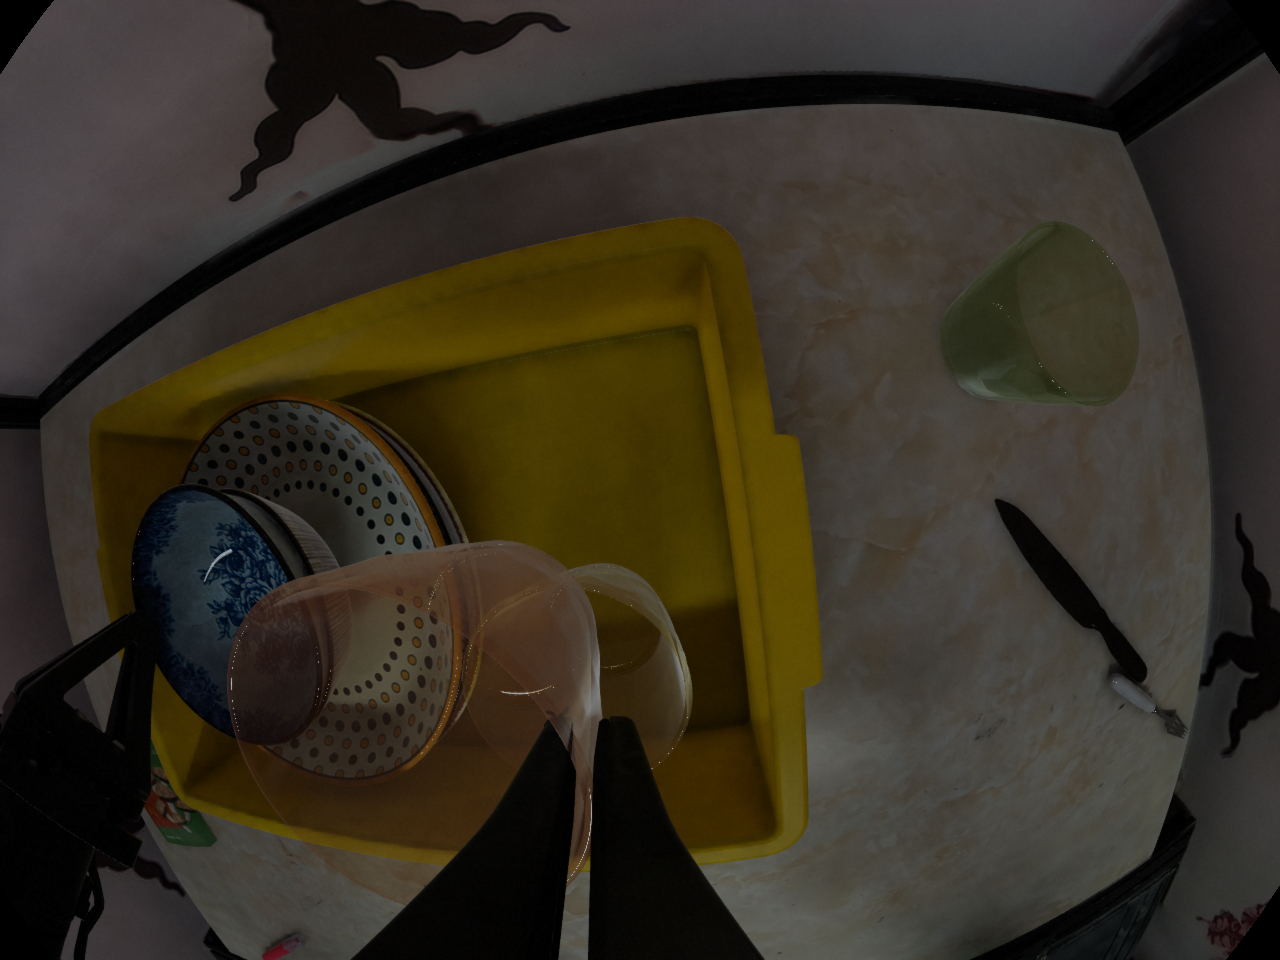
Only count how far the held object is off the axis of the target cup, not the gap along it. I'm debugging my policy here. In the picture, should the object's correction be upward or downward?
Downward
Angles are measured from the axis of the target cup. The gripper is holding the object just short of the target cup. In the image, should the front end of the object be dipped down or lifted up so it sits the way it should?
down
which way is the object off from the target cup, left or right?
left
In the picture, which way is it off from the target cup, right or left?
left
